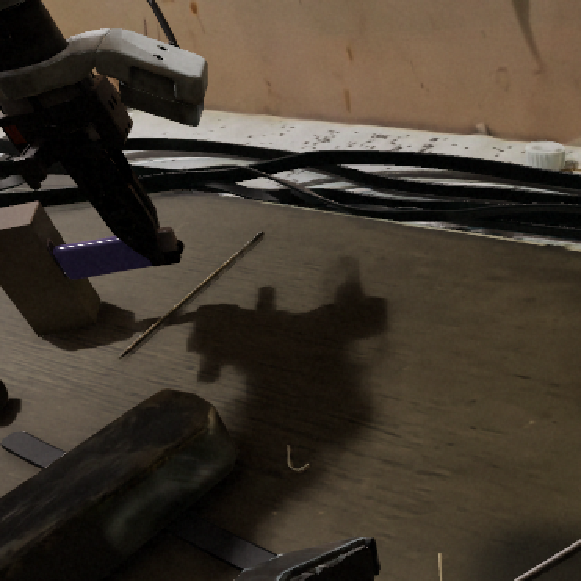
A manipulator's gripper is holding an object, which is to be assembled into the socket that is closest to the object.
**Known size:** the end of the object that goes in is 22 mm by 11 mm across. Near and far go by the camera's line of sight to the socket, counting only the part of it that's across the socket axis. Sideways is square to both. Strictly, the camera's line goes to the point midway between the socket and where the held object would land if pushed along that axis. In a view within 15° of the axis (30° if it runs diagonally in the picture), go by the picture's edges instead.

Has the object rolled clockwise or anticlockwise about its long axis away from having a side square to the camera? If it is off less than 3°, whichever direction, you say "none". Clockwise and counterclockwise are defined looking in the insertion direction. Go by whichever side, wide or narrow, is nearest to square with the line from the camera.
anticlockwise
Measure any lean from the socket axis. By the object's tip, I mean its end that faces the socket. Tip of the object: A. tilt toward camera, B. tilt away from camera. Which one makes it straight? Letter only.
A
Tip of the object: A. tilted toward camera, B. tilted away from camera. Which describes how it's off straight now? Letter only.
B
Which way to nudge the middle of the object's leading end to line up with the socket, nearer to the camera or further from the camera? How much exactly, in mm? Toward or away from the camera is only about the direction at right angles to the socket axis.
Can't tell exactly from this view: somewhere between 4.0 mm nearer and 10.0 mm further. A closer look or another angle would help.
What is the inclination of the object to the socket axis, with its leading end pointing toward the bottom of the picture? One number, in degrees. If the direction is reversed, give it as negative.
-1
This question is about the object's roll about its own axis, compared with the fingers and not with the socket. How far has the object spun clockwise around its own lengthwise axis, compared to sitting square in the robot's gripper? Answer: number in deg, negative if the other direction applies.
3
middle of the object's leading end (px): x=61, y=263
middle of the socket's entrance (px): x=59, y=258
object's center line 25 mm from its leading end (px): x=97, y=257
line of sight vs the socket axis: 71°
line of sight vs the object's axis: 68°
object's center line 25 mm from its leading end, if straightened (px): x=98, y=256
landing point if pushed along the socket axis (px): x=58, y=264
